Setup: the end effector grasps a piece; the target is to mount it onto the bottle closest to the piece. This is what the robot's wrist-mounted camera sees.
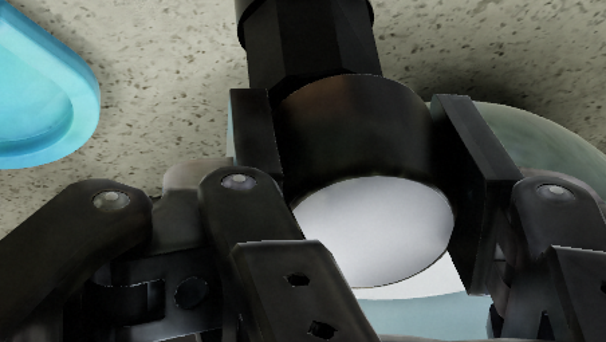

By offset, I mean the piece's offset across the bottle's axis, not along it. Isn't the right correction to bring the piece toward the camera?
Yes
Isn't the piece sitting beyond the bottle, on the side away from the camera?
Yes
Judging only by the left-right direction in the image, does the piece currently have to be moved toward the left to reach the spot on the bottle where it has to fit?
Yes
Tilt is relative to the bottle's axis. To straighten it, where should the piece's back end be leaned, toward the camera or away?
It should be leaned away from the camera.
